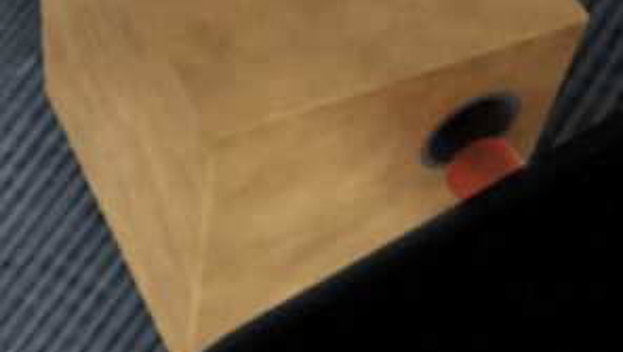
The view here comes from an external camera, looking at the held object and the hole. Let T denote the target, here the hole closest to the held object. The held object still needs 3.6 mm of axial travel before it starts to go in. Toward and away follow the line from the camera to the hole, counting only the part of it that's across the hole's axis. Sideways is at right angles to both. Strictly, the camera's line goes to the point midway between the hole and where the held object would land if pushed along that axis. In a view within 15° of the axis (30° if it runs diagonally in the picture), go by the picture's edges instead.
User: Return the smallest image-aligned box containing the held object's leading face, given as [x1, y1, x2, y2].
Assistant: [442, 136, 509, 191]

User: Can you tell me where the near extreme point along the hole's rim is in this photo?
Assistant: (457, 112)

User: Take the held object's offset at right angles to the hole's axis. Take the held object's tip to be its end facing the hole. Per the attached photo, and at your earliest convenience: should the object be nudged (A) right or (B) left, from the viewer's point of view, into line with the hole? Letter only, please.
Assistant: A

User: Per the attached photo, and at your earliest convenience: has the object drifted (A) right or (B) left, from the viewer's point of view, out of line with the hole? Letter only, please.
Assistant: B

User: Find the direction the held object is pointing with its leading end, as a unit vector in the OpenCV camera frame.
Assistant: [-0.38, -0.65, 0.66]

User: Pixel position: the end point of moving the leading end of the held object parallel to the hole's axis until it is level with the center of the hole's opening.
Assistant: (458, 139)

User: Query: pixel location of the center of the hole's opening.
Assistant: (470, 131)

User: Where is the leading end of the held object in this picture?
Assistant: (476, 164)

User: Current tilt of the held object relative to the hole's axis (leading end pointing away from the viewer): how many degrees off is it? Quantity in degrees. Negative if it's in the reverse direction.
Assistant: 8

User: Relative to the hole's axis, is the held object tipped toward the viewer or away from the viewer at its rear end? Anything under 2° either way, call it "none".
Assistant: Toward
